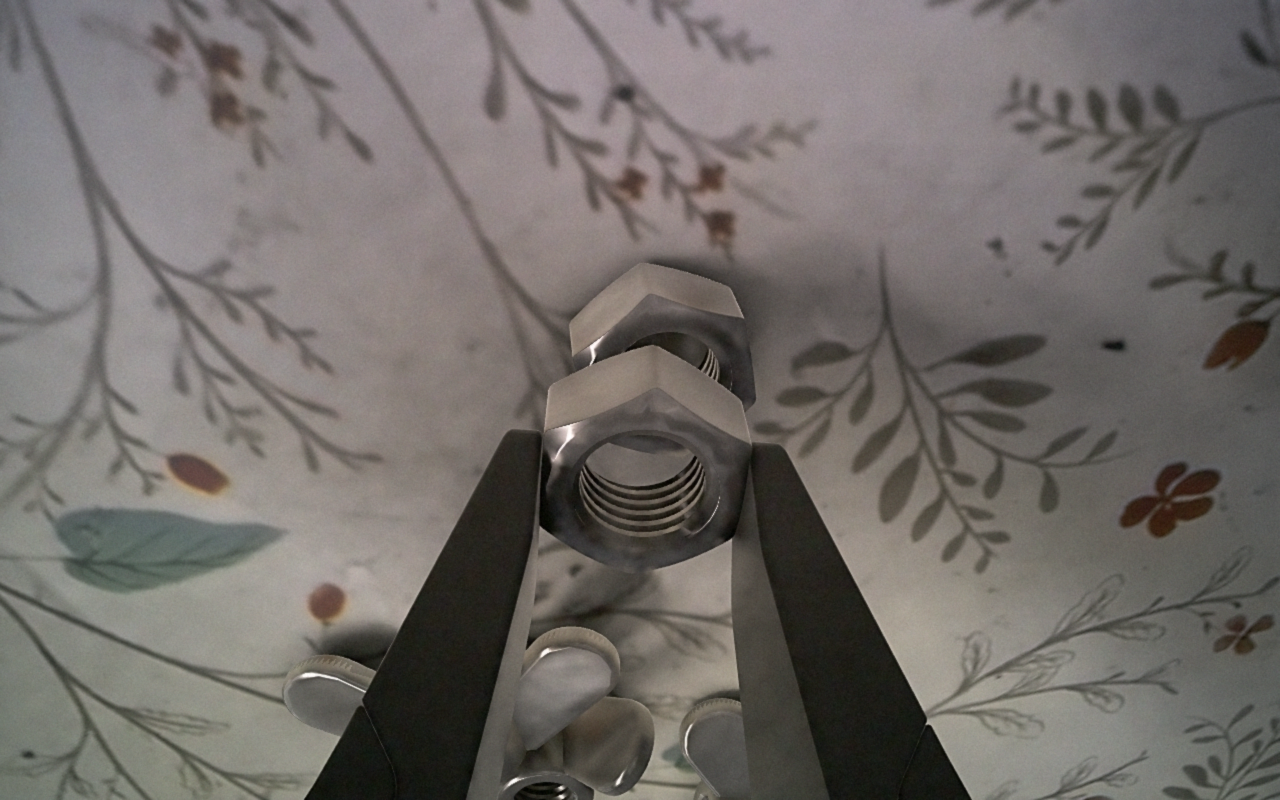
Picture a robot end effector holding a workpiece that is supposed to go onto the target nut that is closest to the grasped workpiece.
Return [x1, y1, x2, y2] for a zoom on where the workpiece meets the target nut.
[370, 130, 820, 580]
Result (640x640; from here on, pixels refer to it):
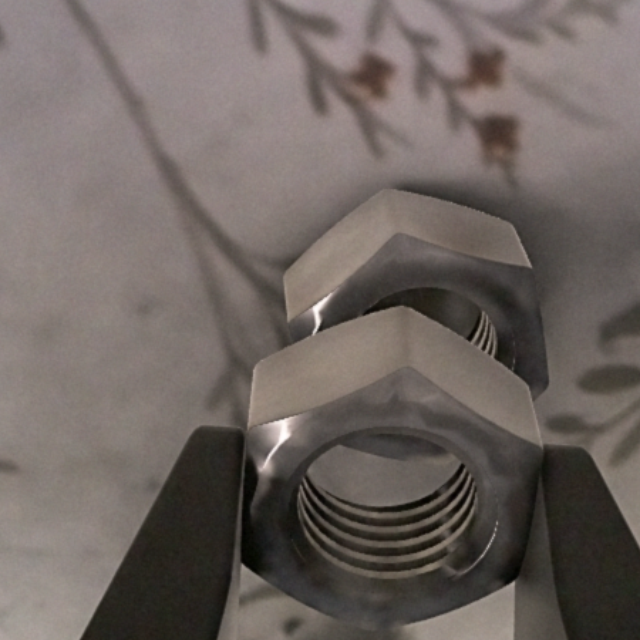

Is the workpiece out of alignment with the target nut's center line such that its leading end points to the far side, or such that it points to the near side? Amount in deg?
far side, 2°

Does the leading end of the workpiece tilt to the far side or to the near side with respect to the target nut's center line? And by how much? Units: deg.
far side, 2°

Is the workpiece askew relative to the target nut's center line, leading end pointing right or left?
right

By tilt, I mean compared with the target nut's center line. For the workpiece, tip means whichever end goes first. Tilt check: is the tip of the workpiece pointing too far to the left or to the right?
right
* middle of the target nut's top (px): (423, 363)
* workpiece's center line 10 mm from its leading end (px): (388, 501)
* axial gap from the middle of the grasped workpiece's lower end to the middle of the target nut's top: 0.0101 m
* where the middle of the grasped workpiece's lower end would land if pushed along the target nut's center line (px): (371, 369)
